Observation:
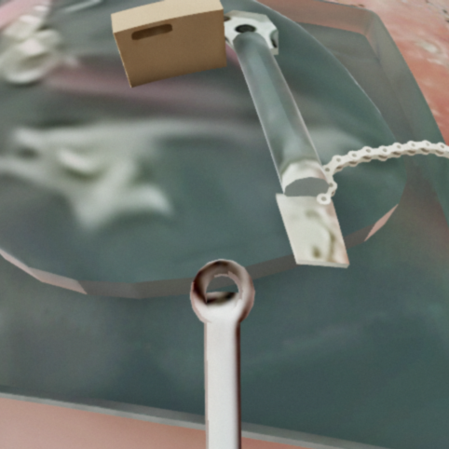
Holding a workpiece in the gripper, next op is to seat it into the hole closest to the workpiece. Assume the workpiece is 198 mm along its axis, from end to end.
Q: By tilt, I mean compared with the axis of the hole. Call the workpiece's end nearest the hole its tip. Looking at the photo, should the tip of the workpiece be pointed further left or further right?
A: It should be pointed further left.
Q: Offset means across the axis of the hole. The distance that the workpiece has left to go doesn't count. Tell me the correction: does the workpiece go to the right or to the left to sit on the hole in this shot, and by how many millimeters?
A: To the left, 7.6 millimeters
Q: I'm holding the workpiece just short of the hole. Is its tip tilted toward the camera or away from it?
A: Toward the camera.
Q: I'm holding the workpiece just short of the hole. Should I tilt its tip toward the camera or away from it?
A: Away from the camera.
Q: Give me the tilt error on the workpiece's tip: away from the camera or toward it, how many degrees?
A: Toward the camera, 11°
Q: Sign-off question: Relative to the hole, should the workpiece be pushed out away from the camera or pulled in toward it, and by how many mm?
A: Out away from the camera, 13.3 mm
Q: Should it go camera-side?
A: No.
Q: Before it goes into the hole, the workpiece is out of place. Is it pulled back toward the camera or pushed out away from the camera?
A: Pulled back
